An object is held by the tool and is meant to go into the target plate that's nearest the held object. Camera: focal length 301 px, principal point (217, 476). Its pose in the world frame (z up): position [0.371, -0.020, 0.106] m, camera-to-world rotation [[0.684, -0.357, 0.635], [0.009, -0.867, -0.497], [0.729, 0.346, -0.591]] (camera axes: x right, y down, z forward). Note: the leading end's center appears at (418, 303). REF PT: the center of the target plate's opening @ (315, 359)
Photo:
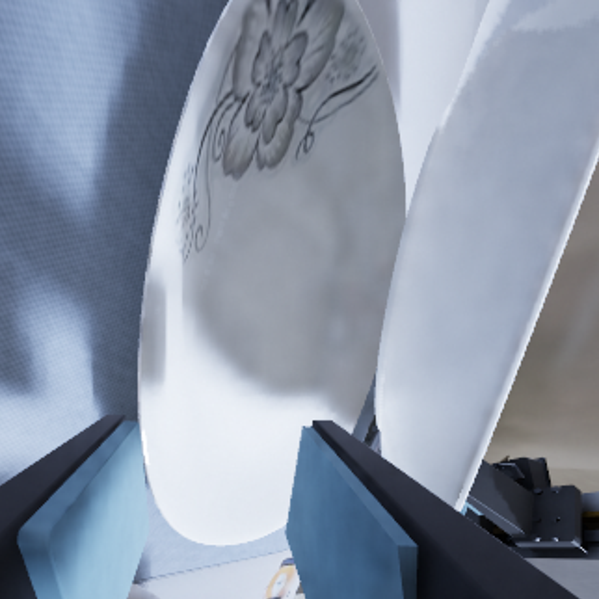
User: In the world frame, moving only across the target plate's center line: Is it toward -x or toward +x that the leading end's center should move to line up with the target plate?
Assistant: -x

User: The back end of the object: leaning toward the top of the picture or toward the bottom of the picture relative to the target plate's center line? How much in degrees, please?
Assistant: up, 4°

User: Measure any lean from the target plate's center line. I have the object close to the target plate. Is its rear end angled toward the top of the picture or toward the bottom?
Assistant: Top

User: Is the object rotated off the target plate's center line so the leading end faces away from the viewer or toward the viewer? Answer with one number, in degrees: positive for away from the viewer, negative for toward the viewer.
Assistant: -4

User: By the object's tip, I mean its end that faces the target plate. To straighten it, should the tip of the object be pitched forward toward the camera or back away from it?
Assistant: The tip should be pitched back away from the camera.

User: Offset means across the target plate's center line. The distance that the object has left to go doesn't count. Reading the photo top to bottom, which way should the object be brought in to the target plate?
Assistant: Toward the bottom

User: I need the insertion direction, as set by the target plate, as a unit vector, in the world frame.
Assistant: [0.00, 0.00, -1.00]

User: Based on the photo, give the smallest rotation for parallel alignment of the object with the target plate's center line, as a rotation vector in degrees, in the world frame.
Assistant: [4, -5, 0]

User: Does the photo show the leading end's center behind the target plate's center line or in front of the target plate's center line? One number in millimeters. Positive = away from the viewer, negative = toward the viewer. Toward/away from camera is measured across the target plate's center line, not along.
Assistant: 13.0
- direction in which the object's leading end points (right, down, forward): [-0.78, -0.26, 0.57]
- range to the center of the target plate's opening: 17.5 cm
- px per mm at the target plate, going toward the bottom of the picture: 2.1
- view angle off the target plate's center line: 64°
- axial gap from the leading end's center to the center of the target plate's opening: 36.3 mm
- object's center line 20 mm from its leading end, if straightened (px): (474, 303)
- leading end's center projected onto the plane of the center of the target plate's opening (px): (338, 302)
